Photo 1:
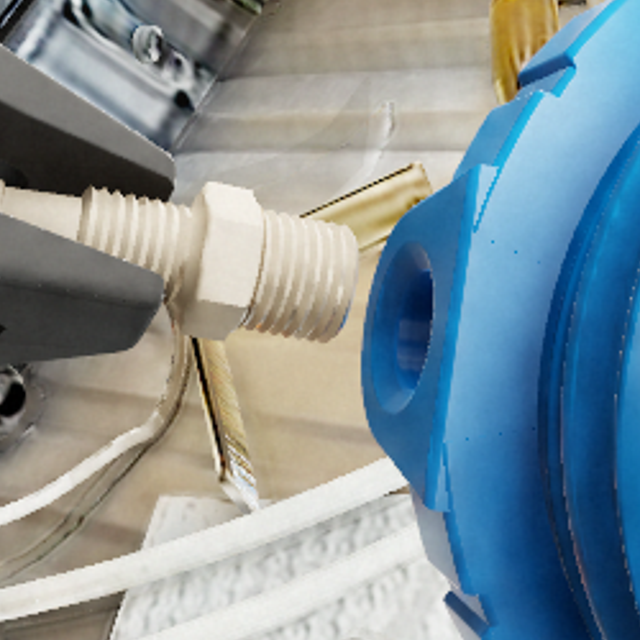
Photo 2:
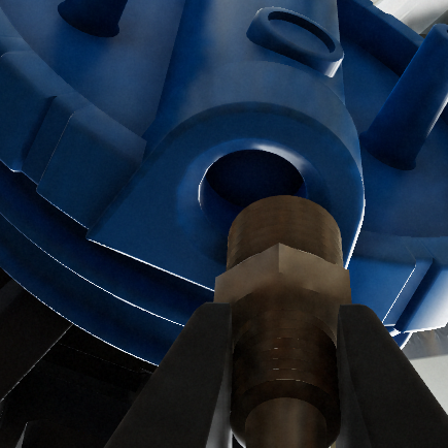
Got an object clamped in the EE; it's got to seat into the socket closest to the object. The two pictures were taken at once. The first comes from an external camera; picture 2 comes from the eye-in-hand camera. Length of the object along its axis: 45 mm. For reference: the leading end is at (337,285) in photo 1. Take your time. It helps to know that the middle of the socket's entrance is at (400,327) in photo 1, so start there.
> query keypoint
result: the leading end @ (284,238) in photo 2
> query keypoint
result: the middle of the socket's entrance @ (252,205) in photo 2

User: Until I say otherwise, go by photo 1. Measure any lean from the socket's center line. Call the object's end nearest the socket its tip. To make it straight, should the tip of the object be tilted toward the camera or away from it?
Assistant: The tip should be tilted 3.2° toward the camera.
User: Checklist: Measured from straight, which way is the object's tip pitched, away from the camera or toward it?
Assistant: The tip is pitched 3.2° away from the camera.
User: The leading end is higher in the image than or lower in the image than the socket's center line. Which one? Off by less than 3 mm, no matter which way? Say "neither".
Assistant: higher
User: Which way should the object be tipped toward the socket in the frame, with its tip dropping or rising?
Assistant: rising
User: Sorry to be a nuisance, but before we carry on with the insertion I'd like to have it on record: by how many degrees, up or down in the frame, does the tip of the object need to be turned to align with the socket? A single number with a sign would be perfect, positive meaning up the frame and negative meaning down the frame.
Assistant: +2.4°
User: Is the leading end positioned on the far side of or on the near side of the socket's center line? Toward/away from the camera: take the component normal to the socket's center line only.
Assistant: far side
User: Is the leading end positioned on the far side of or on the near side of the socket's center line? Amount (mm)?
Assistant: far side, 1.8 mm
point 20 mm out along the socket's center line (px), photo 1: (223,303)
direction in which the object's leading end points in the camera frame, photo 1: [0.95, 0.17, 0.25]
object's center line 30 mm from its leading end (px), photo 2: (285,433)
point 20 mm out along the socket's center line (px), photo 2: (245,304)
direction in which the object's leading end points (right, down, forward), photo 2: [0.03, -0.47, 0.88]
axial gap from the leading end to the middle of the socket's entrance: 7.2 mm
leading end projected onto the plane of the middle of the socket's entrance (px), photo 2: (285,206)
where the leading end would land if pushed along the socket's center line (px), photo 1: (399,294)
